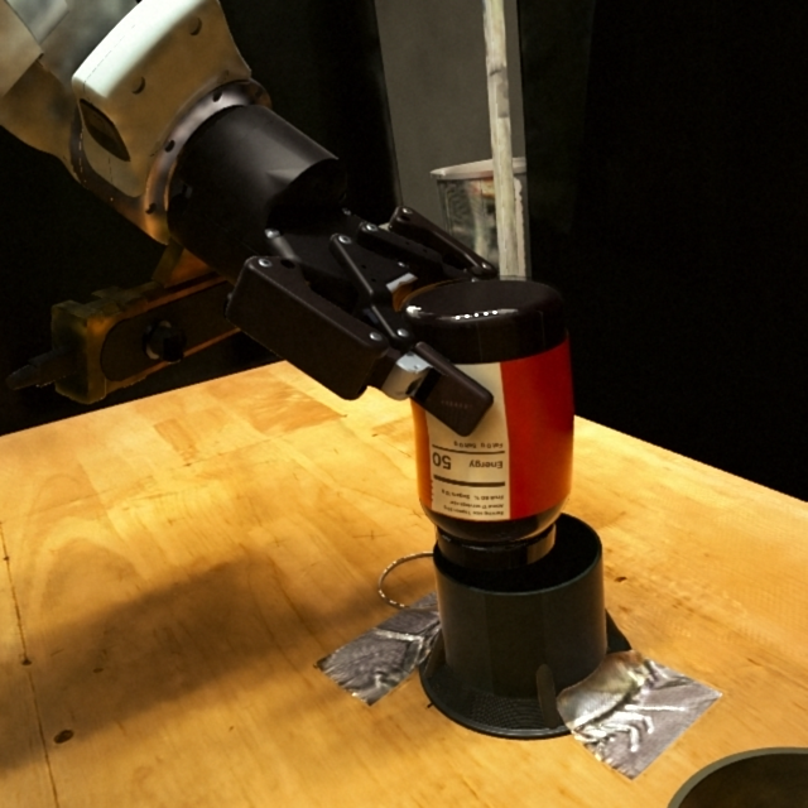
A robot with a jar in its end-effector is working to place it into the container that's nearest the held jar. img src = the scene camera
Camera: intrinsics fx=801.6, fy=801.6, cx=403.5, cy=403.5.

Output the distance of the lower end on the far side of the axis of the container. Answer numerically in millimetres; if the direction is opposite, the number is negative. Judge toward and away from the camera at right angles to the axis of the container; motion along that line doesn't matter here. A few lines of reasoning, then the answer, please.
Lower end at (494, 538), container at (515, 546)
Gap along the axis ≈ 3.9 mm
Pushed straight in, it lands at (495, 545)
Its miss has a component of 2.5 px further from the camera
Scale that way ≈ 1.09 px/mm
Offset = 2.5 / 1.09 = 2.3 mm
Answer: 2.3
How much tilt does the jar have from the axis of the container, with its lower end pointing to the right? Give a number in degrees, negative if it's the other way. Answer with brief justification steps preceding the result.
Lower end at (494, 538)
50 mm back along its center line: (487, 442)
If it were straight, that would be at (486, 441)
The difference has a component of 1.7 px to the right
At about 2.21 px/mm, that's 1.7 / 2.21 = 0.8 mm
Its top leans asin(0.8 / 50) = 1° that way, so its lower end points to the left
Answer: -1
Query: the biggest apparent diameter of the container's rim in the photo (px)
163
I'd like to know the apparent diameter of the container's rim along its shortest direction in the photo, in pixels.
83
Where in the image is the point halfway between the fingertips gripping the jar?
(524, 396)
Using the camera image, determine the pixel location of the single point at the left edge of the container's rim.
(435, 551)
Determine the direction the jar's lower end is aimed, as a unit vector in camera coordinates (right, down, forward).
[0.10, 0.93, 0.35]
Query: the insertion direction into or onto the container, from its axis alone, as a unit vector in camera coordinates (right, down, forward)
[0.12, 0.93, 0.34]
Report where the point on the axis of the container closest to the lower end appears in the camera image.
(515, 539)
